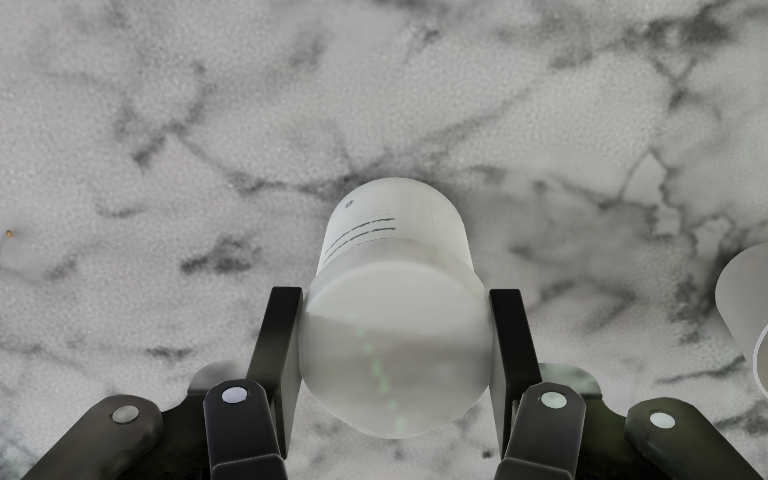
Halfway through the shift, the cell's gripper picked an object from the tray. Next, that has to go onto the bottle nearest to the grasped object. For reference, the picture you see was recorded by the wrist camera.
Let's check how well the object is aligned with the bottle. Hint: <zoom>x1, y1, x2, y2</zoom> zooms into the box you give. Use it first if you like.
<zoom>220, 60, 630, 470</zoom>
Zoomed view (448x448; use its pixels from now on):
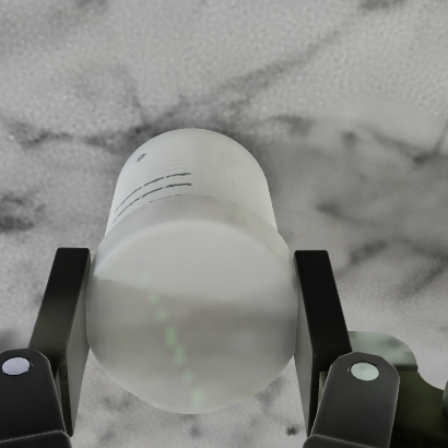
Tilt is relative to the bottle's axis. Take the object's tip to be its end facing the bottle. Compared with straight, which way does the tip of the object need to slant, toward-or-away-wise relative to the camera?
Away from the camera
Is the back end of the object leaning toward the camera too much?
No
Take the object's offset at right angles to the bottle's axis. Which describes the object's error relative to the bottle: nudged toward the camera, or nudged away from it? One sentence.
It's nudged toward the camera.
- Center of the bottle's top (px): [189, 343]
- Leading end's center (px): [193, 289]
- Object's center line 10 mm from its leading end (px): [192, 312]
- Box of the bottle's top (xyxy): [106, 269, 273, 413]
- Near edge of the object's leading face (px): [195, 192]
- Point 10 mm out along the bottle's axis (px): [189, 366]
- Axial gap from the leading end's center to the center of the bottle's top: 8.3 mm
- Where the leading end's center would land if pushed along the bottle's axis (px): [193, 272]
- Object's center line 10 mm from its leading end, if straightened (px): [192, 311]
